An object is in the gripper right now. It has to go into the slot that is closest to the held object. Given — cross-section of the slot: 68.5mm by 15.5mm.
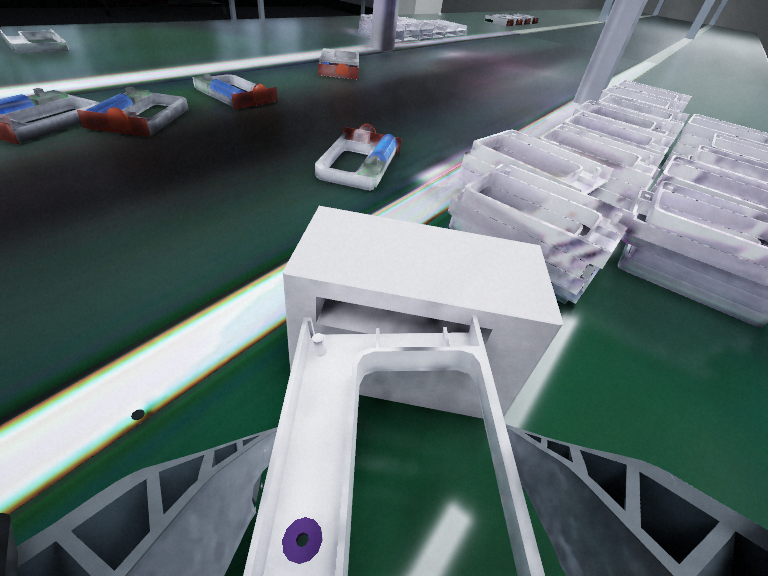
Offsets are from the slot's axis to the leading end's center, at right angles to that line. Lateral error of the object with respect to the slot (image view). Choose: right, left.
Left
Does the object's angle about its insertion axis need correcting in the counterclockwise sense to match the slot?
No.
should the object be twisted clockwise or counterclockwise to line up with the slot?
clockwise
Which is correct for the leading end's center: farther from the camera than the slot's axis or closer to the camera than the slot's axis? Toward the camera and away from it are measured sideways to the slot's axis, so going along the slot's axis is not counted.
Closer
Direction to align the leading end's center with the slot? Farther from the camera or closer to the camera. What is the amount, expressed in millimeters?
4 mm farther
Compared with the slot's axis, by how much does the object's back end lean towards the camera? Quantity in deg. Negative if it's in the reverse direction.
1.4
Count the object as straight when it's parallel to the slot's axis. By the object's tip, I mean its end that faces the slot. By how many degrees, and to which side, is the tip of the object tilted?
7.9° to the left
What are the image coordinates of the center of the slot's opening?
[400, 326]
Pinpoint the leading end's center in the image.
[389, 326]
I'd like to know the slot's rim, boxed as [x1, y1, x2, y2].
[315, 296, 492, 354]
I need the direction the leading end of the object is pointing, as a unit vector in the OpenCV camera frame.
[0.00, -0.65, 0.76]
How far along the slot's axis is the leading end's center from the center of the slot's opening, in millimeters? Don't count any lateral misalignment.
5 mm
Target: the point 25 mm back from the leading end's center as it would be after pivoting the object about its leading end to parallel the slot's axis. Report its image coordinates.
[379, 381]
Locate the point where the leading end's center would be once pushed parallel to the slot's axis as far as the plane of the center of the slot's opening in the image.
[391, 317]
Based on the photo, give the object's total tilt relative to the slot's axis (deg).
8.0
